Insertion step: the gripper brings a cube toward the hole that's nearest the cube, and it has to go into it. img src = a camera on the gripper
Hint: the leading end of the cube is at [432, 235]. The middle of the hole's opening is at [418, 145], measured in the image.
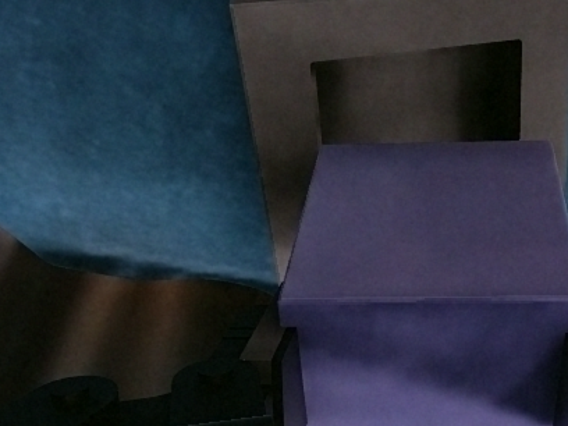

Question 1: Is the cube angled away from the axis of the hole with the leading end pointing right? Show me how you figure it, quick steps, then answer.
Leading end at [432, 235]
50 mm back along its center line: [427, 399]
If it were straight, that would be at [466, 395]
The difference has a component of 38.8 px left
At about 5.58 px/mm, that's 38.8 / 5.58 = 7.0 mm
Its back end leans asin(7.0 / 50) = 8° that way, so its leading end points right
Answer: Yes
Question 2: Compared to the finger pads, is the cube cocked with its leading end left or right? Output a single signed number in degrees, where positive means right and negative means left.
0
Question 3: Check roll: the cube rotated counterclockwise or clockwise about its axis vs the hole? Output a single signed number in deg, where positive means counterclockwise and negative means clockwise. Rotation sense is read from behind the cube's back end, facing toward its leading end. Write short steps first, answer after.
Across its leading end, its midline runs from [323, 234] to [543, 236]
Matched to the hole, that would run from [323, 237] to [543, 233]
So it's rolled about 2° clockwise
Answer: -2
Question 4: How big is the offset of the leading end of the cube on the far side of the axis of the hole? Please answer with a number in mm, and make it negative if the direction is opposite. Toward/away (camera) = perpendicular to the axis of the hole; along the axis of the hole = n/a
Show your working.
Leading end at [432, 235], hole at [418, 145]
Gap along the axis ≈ 33.0 mm
Pushed straight in, it lands at [417, 165]
Its miss has a component of 19.0 px away from the camera
Scale that way ≈ 3.26 px/mm
Offset = 19.0 / 3.26 = 5.8 mm
Answer: +5.8
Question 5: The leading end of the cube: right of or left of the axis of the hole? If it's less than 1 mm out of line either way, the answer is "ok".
Left
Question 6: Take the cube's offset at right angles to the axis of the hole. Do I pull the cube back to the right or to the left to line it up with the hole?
right
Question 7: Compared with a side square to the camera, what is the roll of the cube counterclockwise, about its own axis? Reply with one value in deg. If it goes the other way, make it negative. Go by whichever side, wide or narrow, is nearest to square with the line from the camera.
+2
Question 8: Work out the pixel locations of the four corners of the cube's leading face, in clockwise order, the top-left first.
[314, 138], [552, 139], [536, 321], [331, 318]
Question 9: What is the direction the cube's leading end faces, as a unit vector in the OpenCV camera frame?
[0.04, -0.53, 0.84]
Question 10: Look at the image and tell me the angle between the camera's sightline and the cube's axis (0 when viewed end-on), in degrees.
36
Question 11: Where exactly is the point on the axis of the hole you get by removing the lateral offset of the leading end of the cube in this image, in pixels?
[434, 214]
